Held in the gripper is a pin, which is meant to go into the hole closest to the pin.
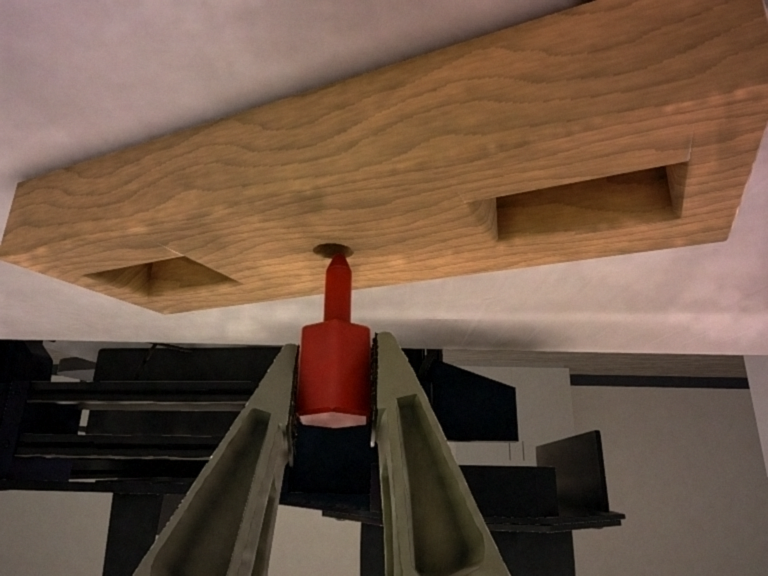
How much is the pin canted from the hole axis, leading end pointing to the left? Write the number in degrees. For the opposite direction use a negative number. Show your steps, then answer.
Leading end at (339, 255)
30 mm back along its center line: (335, 362)
If it were straight, that would be at (333, 366)
The difference has a component of 1.7 px to the right
At about 4.05 px/mm, that's 1.7 / 4.05 = 0.4 mm
Its back end leans asin(0.4 / 30) = 1° that way, so its leading end points to the left
Final answer: 1
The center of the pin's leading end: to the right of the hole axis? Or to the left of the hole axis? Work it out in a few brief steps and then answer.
Leading end at (339, 255), hole at (333, 251)
Gap along the axis ≈ 1.2 mm
Pushed straight in, it lands at (339, 251)
Its miss has a component of 6.2 px to the right
Scale that way ≈ 3.72 px/mm
Offset = 6.2 / 3.72 = 1.7 mm
Final answer: Right
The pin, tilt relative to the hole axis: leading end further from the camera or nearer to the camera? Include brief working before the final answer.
If it were straight, the pin would be seen about 68° from end-on
It's seen about 61° from end-on
Its back end leans 68 - 61 = 7° nearer to the camera, so its leading end points further from the camera
Final answer: Further
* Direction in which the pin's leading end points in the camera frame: [-0.01, -0.90, 0.44]
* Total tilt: 7°
